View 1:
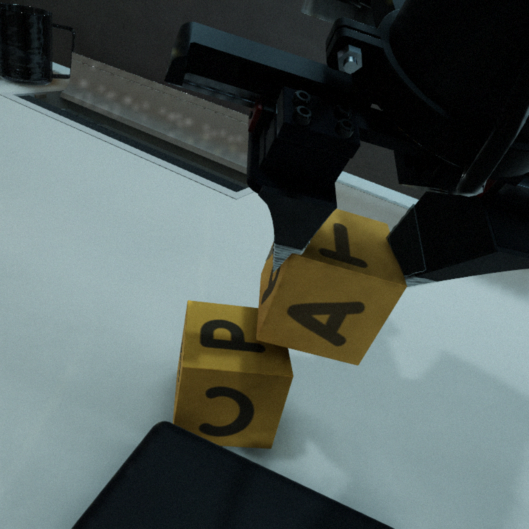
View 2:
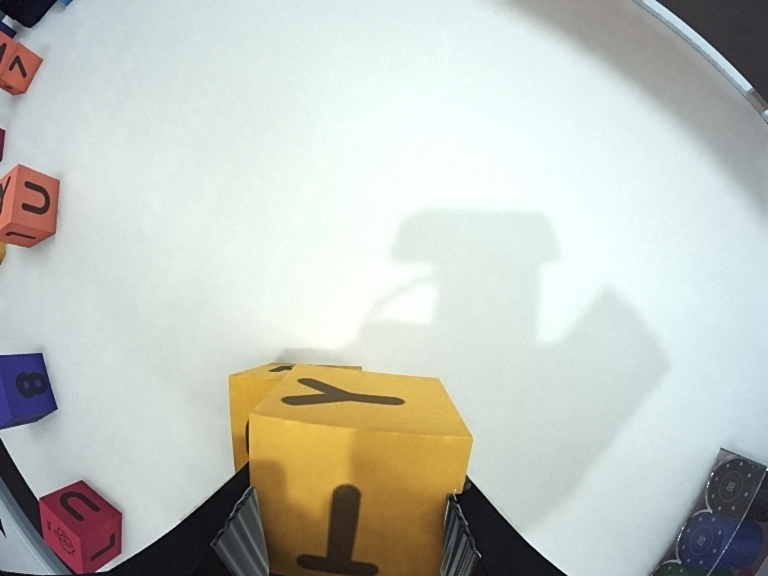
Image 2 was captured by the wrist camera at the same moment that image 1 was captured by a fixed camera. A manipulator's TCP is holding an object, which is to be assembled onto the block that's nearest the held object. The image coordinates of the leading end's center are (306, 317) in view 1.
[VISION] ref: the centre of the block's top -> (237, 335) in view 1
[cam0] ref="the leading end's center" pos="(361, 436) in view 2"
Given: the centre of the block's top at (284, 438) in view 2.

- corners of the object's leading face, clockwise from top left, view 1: (260, 274), (347, 297), (358, 366), (255, 340)
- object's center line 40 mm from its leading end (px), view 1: (337, 253)
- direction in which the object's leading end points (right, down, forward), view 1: [-0.30, 0.77, 0.57]
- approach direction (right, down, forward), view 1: [-0.19, 0.85, 0.49]
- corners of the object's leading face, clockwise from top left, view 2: (297, 362), (439, 377), (420, 496), (292, 483)
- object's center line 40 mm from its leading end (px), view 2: (354, 498)
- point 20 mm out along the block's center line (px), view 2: (265, 455)
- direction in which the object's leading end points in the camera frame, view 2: [-0.01, -0.03, 1.00]
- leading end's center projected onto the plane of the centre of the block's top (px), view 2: (365, 428)
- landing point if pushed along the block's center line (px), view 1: (301, 332)

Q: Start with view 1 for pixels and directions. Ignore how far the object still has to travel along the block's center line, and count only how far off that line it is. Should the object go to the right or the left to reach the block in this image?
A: The left

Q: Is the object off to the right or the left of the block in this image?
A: The right

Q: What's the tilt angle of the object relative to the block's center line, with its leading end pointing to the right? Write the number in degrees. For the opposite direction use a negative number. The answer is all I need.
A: -7

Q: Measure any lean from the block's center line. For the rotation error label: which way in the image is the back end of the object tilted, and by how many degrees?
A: Right, 7°

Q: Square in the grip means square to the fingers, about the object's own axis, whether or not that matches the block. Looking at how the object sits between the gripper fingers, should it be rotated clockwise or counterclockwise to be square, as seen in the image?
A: Counterclockwise

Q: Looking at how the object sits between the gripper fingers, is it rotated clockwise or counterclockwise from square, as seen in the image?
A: Clockwise

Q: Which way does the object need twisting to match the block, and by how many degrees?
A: Counterclockwise, 6°

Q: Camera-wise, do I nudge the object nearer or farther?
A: nearer

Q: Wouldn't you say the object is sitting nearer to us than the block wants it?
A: No

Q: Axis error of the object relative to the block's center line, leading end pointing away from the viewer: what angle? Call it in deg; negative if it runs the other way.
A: 5
